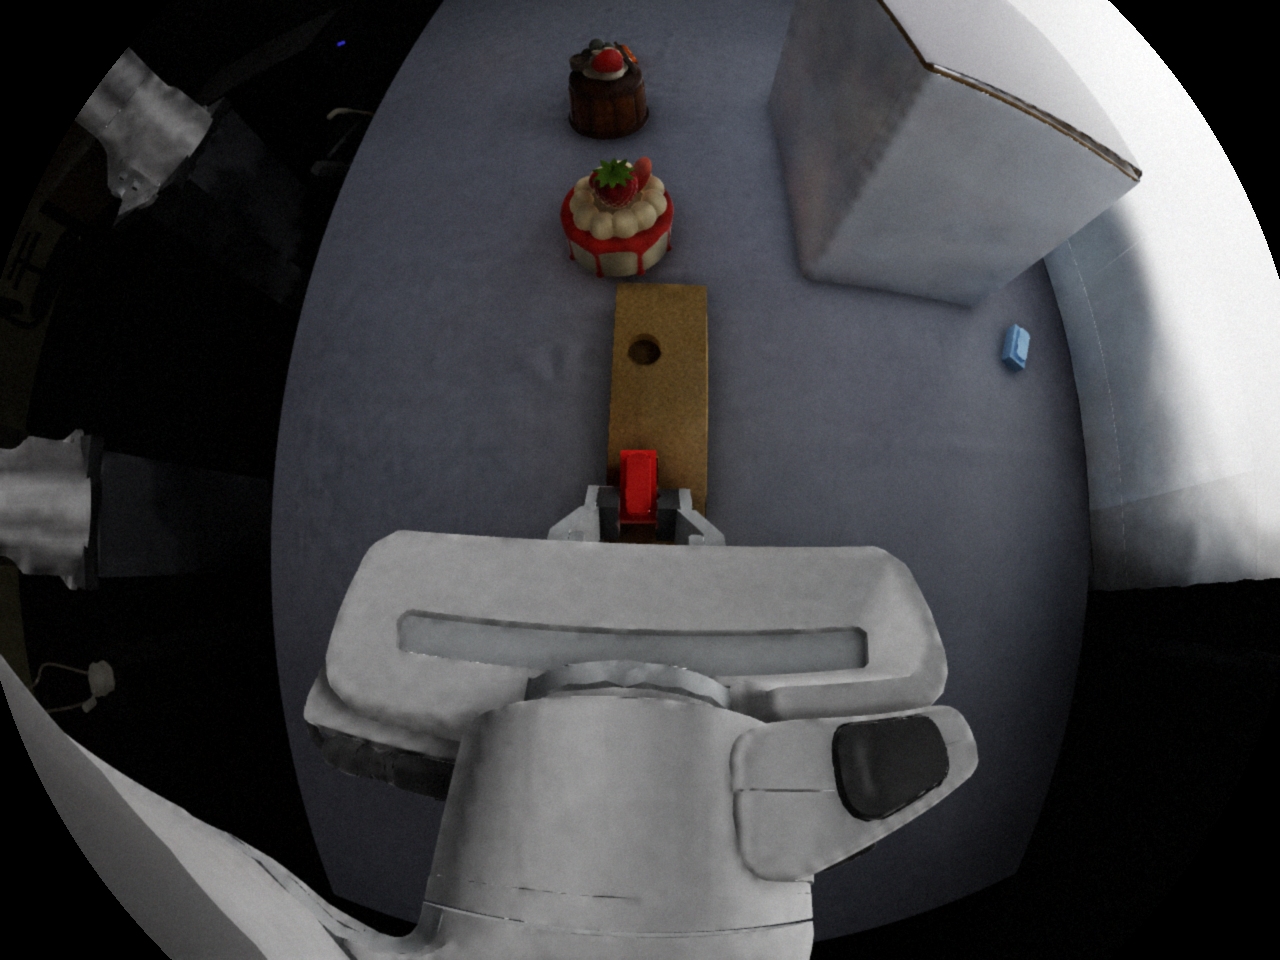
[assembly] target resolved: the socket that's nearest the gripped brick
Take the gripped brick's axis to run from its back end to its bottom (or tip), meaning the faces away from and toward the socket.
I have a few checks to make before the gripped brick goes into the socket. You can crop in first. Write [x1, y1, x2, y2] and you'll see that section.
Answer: [560, 410, 710, 560]
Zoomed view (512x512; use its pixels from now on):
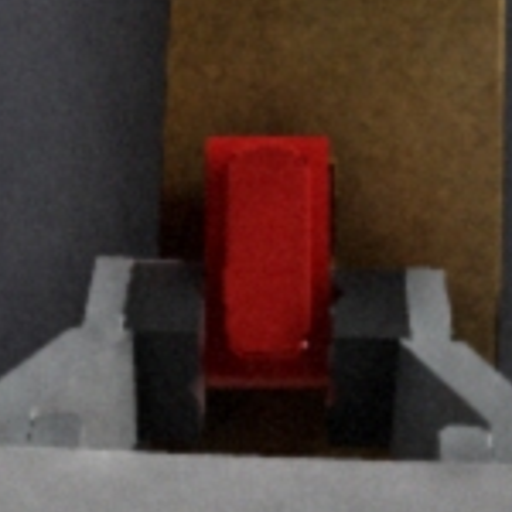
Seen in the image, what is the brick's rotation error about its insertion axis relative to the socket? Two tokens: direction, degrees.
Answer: anticlockwise 1.9
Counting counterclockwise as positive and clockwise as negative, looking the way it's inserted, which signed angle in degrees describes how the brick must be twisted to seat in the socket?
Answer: -1.9°
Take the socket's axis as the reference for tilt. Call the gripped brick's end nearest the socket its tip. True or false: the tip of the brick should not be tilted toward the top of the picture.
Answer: False
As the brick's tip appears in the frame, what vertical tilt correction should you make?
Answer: Tip tilted up
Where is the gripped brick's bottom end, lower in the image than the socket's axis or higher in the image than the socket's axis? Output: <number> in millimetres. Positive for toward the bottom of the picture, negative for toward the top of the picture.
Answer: 0.4
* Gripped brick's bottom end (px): (268, 269)
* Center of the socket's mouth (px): (270, 271)
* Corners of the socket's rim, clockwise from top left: (211, 150), (337, 154), (329, 393), (202, 388)
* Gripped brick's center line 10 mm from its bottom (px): (267, 255)
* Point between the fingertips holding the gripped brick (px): (269, 299)
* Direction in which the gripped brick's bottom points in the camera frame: [0.01, 0.20, 0.98]
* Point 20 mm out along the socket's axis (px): (267, 257)
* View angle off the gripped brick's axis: 10.7 degrees
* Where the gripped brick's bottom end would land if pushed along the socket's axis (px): (269, 274)
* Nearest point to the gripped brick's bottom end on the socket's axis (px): (269, 266)
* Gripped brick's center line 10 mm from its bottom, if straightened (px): (267, 262)
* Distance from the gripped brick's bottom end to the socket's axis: 0.4 mm
